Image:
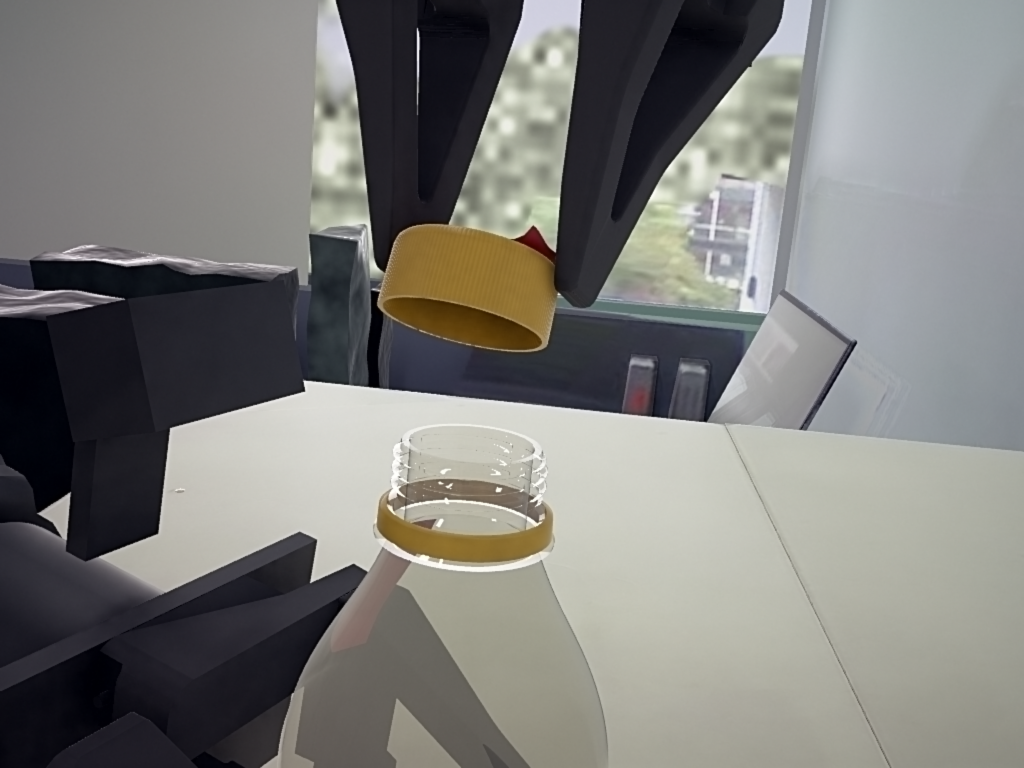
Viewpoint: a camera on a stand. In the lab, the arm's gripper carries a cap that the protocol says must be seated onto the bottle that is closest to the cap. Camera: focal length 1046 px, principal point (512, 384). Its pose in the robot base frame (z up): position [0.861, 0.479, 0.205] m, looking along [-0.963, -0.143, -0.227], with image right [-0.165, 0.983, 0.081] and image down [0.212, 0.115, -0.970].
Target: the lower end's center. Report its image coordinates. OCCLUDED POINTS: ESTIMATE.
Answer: (462, 325)
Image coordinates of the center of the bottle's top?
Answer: (472, 442)
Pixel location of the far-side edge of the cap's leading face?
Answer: (456, 342)
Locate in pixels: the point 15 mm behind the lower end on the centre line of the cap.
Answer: (482, 243)
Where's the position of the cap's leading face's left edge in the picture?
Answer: (377, 305)
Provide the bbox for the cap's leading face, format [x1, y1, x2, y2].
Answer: [377, 295, 547, 351]
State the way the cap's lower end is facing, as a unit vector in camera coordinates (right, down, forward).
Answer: [-0.22, 0.96, -0.18]
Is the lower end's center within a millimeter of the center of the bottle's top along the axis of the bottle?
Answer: No
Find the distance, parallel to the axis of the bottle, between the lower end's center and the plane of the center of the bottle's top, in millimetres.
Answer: 20.4 mm
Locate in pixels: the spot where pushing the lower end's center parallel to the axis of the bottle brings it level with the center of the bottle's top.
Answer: (454, 439)
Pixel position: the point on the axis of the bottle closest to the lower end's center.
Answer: (480, 327)
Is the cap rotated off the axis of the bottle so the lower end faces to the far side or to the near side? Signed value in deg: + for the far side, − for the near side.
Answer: -23
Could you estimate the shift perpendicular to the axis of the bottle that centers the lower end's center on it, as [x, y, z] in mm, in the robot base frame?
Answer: [0.3, 3.3, 0.0]
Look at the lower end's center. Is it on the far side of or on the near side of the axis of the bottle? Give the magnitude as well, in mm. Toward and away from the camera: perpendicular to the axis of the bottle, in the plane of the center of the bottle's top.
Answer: Far side, 0.9 mm
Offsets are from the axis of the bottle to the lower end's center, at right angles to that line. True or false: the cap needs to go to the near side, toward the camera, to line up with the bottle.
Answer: True
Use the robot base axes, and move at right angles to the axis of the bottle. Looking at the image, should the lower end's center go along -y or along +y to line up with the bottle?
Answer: +y
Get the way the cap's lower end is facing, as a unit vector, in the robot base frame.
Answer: [0.41, -0.08, -0.91]
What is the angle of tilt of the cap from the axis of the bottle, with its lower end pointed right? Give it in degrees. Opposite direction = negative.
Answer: -9
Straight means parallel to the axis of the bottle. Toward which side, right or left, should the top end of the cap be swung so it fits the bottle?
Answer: left
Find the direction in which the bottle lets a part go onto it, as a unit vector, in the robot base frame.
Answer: [0.00, 0.00, -1.00]
